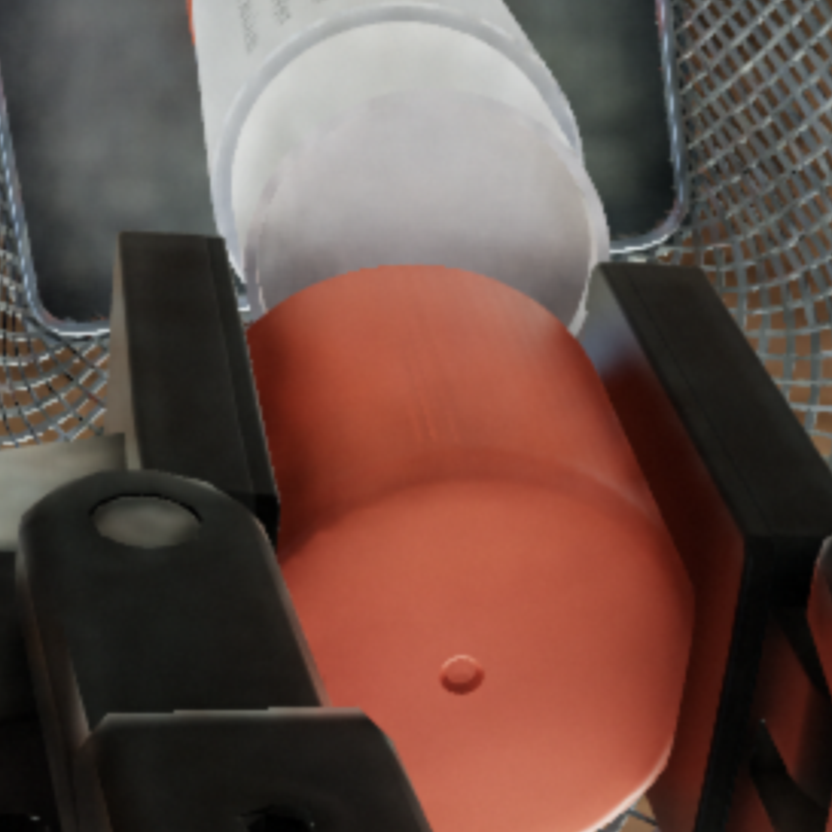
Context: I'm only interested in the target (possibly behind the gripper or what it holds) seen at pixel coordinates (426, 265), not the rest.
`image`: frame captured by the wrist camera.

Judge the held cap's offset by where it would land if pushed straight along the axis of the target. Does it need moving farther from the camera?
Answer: No.
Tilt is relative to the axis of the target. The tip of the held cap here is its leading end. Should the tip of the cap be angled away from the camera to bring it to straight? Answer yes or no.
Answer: yes
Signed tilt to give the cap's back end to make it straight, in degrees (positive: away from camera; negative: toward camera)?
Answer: -6°
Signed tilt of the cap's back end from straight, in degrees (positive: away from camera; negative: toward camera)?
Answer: +6°
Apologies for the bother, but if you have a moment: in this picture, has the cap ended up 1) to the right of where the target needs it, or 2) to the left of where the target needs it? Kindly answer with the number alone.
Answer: 2
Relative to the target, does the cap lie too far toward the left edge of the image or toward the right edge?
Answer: It lies too far toward the left edge.
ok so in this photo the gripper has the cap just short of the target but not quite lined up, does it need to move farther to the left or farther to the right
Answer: farther to the right
